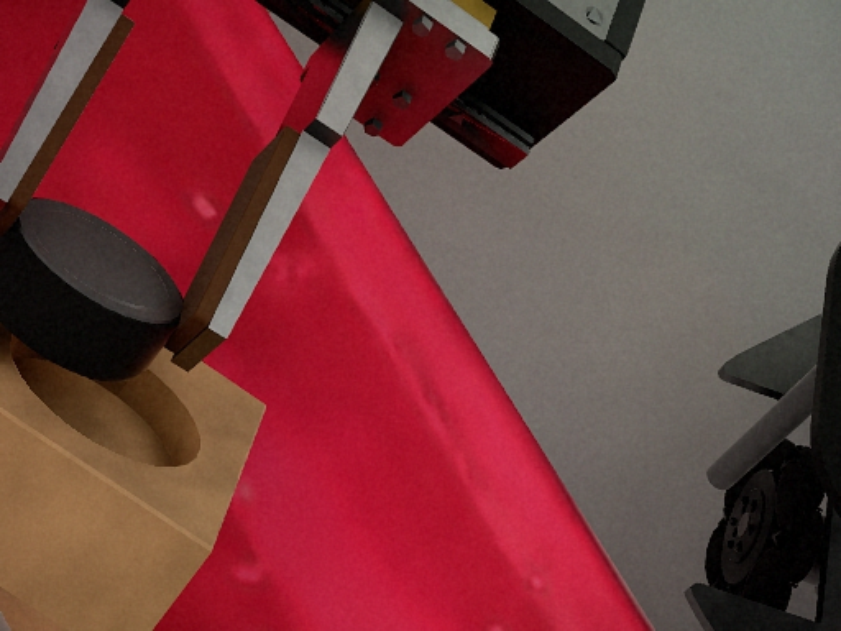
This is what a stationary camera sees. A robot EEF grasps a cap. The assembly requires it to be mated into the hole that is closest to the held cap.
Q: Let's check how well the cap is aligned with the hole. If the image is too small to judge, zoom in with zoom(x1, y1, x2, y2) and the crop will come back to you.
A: zoom(0, 90, 460, 550)
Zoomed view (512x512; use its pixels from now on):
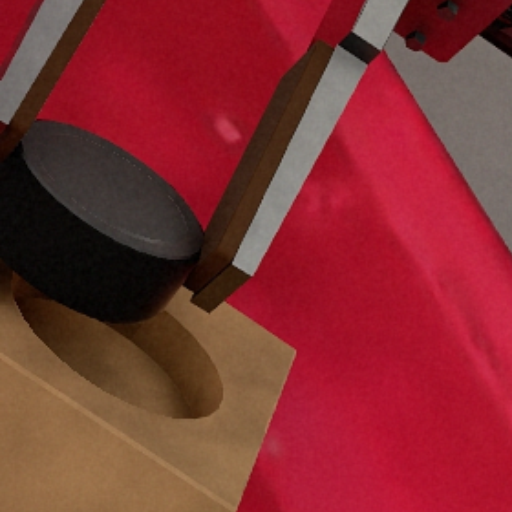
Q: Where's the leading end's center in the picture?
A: (66, 255)
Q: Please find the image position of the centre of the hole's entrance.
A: (120, 336)
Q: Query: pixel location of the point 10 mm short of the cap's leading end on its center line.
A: (100, 206)
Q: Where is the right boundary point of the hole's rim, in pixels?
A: (221, 403)
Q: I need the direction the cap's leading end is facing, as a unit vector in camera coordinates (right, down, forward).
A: [-0.59, 0.75, 0.29]
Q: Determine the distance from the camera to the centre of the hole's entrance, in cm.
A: 29.7 cm
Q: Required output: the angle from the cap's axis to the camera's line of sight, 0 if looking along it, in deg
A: 65.8
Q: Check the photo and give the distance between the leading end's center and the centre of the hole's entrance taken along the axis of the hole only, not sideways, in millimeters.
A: 5.5
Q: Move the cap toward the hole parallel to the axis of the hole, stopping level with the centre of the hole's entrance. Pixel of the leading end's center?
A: (48, 281)
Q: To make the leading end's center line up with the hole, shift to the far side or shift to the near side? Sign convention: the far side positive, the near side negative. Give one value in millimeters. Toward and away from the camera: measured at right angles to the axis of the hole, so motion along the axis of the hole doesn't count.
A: -2.4
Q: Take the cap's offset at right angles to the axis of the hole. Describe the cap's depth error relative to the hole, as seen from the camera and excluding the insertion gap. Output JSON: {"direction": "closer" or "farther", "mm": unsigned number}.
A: {"direction": "farther", "mm": 2.4}
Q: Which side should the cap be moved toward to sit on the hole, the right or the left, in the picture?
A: right
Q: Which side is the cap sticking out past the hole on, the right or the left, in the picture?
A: left
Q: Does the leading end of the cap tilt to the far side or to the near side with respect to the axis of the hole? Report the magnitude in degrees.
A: 0.8 degrees to the far side
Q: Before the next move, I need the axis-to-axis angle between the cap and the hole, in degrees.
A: 1.0
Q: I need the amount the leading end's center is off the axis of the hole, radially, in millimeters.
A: 14.3
